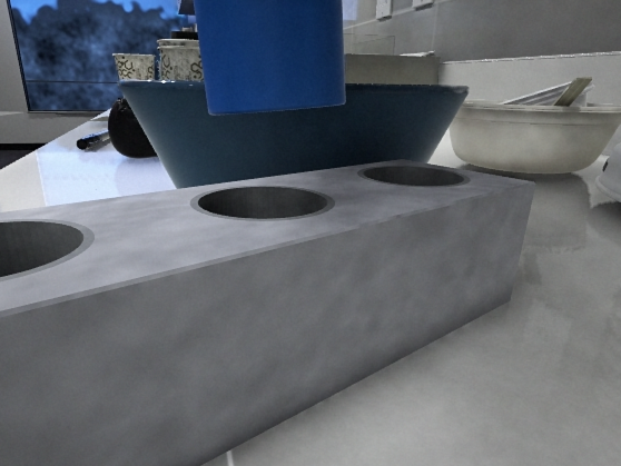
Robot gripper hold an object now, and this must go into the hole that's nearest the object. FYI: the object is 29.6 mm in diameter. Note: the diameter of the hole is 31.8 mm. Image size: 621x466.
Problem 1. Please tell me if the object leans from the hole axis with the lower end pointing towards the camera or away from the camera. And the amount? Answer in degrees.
2.4° towards
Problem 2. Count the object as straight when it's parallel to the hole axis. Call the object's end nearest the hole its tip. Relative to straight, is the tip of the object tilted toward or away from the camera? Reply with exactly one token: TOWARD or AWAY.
TOWARD
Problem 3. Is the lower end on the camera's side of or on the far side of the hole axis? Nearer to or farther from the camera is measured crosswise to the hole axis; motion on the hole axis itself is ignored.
Camera's side
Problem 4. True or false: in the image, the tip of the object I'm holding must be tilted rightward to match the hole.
False
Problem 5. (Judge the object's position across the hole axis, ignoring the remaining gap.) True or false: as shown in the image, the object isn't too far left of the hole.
True
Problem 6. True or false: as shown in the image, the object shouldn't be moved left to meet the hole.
False
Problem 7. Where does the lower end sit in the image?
(277, 109)
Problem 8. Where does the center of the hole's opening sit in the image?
(263, 200)
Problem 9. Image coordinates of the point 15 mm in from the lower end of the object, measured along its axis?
(270, 32)
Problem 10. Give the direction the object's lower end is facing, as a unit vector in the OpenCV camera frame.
[0.08, 0.93, 0.35]
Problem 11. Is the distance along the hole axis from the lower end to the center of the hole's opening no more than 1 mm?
No
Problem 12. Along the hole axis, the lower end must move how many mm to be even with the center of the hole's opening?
22 mm
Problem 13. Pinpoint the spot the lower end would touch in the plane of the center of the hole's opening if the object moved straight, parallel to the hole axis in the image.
(277, 206)
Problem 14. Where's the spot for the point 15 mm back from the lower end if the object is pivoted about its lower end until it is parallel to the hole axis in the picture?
(277, 32)
